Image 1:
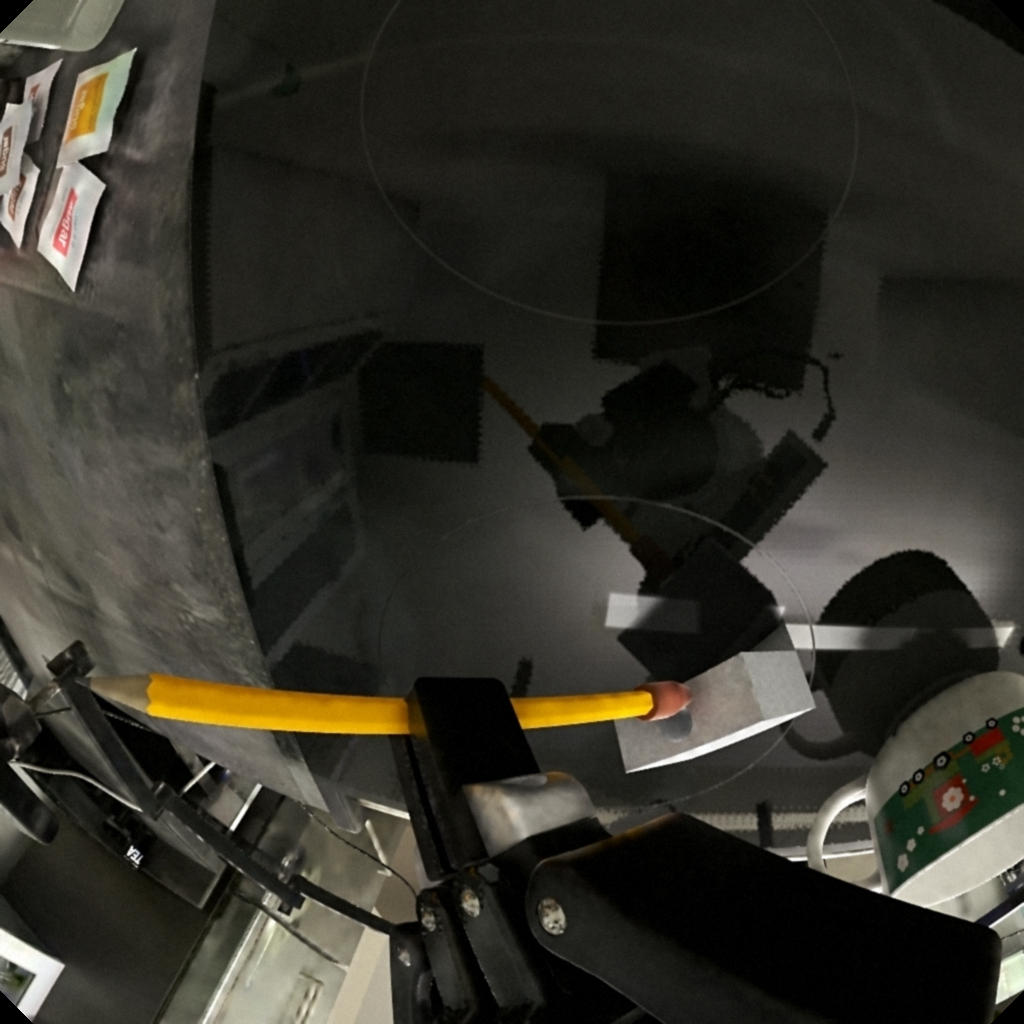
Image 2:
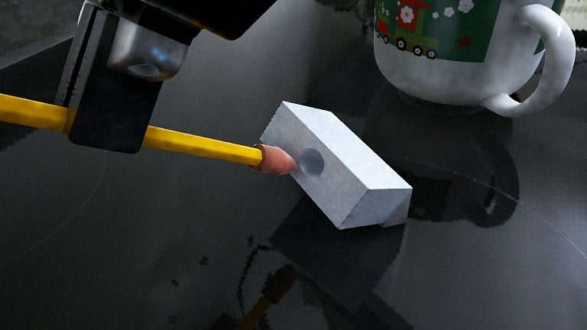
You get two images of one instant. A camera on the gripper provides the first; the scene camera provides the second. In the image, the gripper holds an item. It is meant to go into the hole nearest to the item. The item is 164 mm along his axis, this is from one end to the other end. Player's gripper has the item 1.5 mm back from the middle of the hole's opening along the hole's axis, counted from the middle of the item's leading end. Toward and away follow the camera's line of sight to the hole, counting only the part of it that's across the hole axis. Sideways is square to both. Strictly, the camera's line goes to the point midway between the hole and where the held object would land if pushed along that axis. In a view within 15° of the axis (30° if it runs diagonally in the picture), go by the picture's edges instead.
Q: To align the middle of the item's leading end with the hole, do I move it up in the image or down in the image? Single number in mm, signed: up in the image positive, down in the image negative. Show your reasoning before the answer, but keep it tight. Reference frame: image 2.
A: Leading end at [291, 163], hole at [311, 162]
Gap along the axis ≈ 1.5 mm
Pushed straight in, it lands at [293, 164]
Its miss has a component of 2.4 px down in the image
Scale that way ≈ 2.18 px/mm
Offset = 2.4 / 2.18 = 1.1 mm
Final answer: 1.1

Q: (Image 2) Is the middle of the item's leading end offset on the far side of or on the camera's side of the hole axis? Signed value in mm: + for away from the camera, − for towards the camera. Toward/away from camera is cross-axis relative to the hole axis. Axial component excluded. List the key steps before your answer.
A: Image 2: leading end at [291, 163], hole at [311, 162]
Image 1: leading end at [683, 697], hole at [675, 723]
Let g be the gap along the axis, d the offset away from image 2's camera, and s the offset downward in image 2
s ≈ 1.1 mm
In image 2 it looks 9.3 mm out along the axis: 0.61 g + 0.79 d = 9.3
In image 1 it looks -3.7 mm out along the axis: 0.64 g - 0.5 d + 0.58 s = -3.7
Solving: g = 1.5 mm, d = 10.6 mm
Final answer: 10.6

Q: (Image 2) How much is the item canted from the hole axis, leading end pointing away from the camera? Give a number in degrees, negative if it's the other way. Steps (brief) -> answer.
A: If it were straight, the item would be seen about 40° from end-on
It's seen about 42° from end-on
Its back end leans 42 - 40 = 2° away from the camera, so its leading end points towards the camera
Final answer: -2

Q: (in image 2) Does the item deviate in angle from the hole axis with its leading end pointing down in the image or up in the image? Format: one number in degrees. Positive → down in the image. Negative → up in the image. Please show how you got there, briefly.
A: Leading end at [291, 163]
50 mm back along its center line: [202, 146]
If it were straight, that would be at [204, 159]
The difference has a component of 12.5 px up in the image
At about 2.67 px/mm, that's 12.5 / 2.67 = 4.7 mm
Its back end leans asin(4.7 / 50) = 5° that way, so its leading end points down in the image
Final answer: 5
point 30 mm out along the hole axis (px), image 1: [612, 731]
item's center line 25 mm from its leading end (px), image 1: [638, 703]
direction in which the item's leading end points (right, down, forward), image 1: [0.80, 0.21, 0.57]
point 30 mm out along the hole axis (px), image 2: [265, 159]
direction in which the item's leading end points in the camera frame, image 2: [0.66, 0.13, 0.74]
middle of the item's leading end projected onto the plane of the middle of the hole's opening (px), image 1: [686, 696]
